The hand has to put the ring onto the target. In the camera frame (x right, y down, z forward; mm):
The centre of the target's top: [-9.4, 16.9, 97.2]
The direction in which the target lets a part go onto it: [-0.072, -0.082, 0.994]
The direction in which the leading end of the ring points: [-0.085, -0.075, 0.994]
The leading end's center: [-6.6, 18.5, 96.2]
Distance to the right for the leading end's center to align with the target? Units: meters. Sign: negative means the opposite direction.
-0.003

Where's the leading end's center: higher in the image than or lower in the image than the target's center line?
Lower

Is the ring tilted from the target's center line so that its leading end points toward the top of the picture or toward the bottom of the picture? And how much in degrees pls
0°

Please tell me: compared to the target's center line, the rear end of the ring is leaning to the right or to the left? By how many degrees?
Right, 1°
